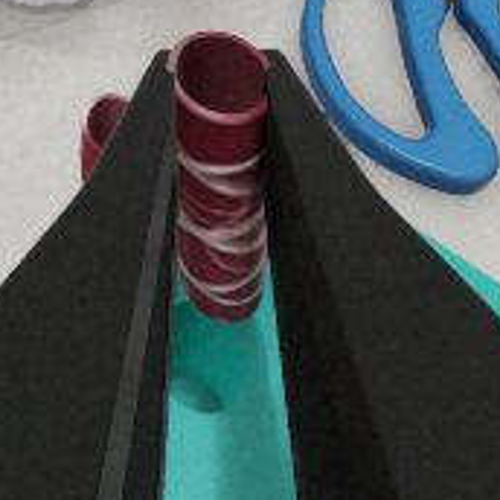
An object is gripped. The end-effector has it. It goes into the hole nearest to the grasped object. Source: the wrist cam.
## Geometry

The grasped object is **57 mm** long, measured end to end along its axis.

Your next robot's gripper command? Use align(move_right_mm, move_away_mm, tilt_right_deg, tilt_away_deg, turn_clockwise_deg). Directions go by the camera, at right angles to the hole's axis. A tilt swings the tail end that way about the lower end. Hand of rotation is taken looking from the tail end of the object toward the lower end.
align(-2.5, -7.8, 3, 0, 0)

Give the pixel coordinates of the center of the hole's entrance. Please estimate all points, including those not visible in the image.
(198, 354)

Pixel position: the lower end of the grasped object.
(221, 275)

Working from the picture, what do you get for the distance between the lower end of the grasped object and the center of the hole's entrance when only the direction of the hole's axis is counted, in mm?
10.9

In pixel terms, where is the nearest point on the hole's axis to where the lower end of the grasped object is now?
(201, 326)

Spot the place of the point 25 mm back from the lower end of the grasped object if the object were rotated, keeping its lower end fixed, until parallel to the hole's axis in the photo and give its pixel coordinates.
(229, 200)

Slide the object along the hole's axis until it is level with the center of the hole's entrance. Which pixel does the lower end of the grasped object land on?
(217, 304)
